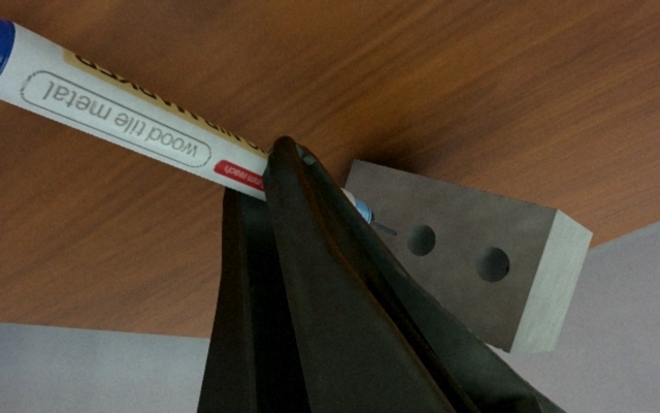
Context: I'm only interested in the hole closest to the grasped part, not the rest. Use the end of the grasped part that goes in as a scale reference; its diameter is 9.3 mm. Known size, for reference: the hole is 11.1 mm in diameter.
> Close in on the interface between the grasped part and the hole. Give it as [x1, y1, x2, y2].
[340, 180, 450, 290]
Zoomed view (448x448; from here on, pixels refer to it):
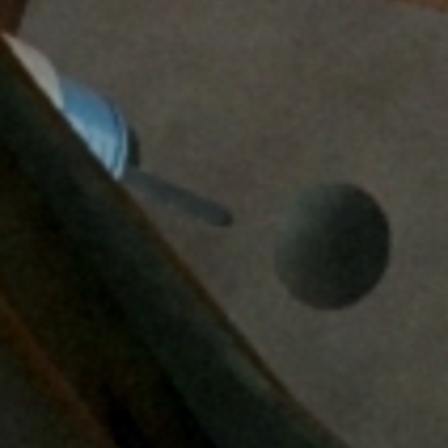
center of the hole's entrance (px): [331, 245]
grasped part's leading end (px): [228, 220]
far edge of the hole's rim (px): [276, 229]
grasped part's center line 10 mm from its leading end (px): [166, 193]
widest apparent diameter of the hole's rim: 130 px
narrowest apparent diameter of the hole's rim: 116 px
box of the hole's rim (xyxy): [273, 181, 391, 310]
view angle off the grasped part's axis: 30.8 deg
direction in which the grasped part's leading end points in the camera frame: [0.57, 0.25, 0.78]
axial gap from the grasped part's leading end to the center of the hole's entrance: 16.0 mm
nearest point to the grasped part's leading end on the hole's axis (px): [235, 217]
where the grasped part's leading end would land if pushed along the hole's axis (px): [325, 248]
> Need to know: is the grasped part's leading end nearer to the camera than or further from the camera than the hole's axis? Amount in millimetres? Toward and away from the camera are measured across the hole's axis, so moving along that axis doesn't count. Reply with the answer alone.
0.5 mm further
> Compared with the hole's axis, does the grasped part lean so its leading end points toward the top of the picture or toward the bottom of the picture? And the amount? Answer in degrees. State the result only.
3.9 deg down
